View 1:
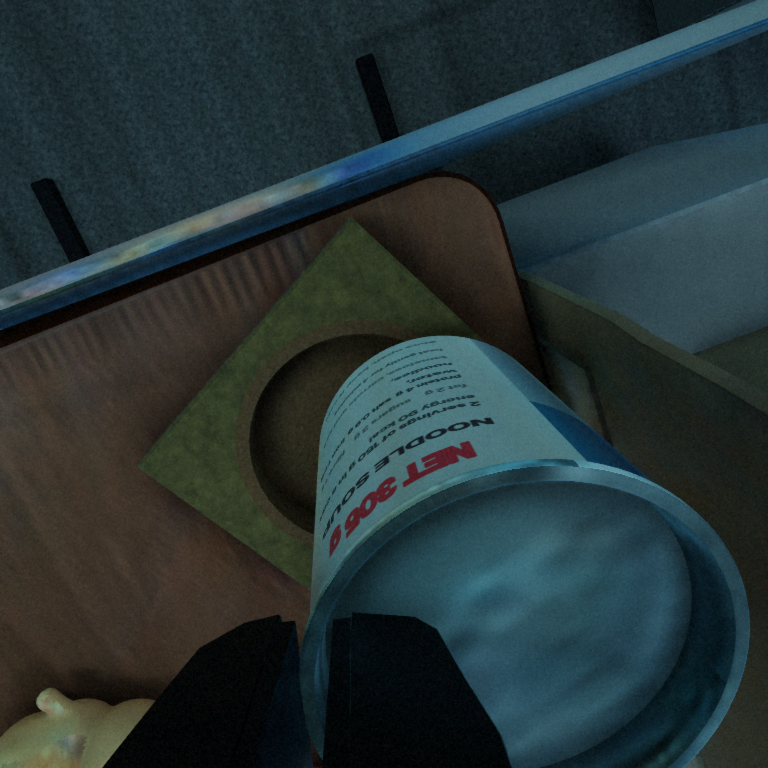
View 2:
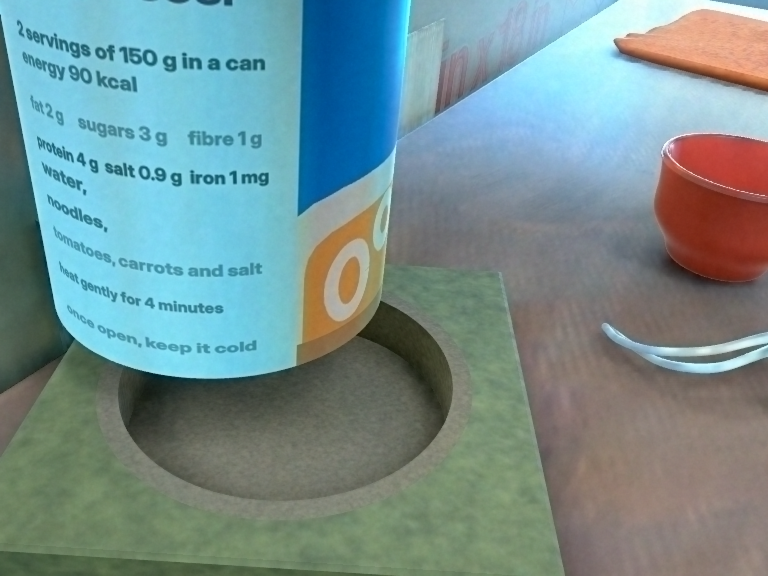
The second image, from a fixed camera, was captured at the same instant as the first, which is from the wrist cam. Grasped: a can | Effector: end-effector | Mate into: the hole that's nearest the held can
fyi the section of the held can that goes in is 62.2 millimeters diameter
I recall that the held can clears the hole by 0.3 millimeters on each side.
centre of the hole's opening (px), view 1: [362, 444]
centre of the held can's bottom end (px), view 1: [437, 450]
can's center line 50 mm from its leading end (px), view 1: [481, 559]
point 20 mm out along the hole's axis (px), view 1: [366, 473]
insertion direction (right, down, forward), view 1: [-0.08, -0.27, 0.96]
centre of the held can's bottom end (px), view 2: [225, 279]
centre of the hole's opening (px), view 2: [290, 371]
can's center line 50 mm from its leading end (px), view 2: [215, 16]
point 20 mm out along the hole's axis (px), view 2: [289, 284]
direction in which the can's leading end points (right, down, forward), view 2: [-0.08, 0.84, 0.53]
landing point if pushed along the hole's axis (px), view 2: [228, 327]
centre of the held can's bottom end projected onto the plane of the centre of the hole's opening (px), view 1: [430, 434]
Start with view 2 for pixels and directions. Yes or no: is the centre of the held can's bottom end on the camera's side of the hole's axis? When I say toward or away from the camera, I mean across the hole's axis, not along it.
no
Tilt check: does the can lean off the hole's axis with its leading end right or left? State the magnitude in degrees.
left, 1 degree
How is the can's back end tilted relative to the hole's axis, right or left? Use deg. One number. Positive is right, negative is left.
1
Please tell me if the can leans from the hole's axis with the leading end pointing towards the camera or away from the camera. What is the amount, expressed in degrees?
towards, 1 degree
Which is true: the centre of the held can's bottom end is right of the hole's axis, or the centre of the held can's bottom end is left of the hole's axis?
left
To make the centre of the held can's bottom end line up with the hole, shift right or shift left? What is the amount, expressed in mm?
right, 11.9 mm
